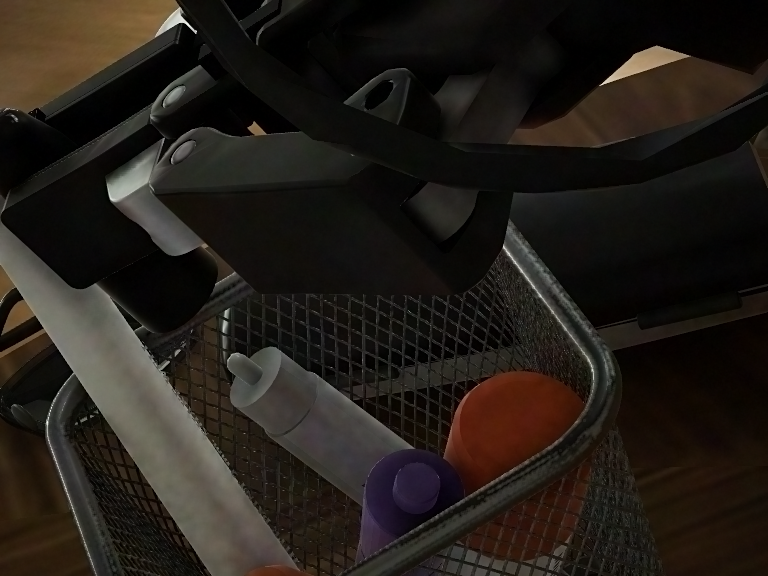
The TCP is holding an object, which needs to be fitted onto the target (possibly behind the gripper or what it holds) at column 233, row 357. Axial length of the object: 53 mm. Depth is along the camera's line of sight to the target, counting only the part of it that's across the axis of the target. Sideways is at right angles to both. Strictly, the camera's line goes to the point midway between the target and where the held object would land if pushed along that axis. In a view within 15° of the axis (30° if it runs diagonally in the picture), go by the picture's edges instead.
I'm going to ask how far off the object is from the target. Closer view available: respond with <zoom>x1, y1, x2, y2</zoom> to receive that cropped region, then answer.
<zoom>50, 220, 310, 480</zoom>
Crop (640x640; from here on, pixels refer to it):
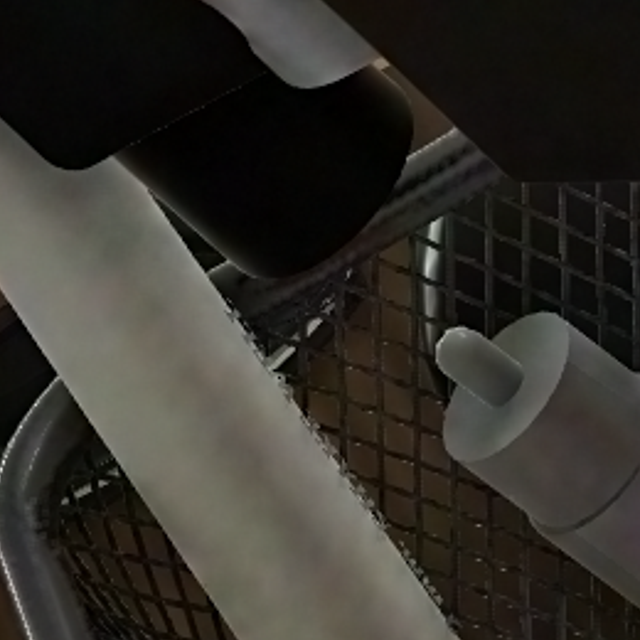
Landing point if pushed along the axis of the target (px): [452, 387]
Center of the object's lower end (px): [321, 179]
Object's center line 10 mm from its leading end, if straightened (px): [263, 87]
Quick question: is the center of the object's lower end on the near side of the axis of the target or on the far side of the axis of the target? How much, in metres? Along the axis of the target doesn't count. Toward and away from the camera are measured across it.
0.0056 m to the near side
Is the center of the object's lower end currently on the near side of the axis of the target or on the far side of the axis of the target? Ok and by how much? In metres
0.0056 m to the near side
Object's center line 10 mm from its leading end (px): [236, 106]
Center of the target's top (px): [451, 337]
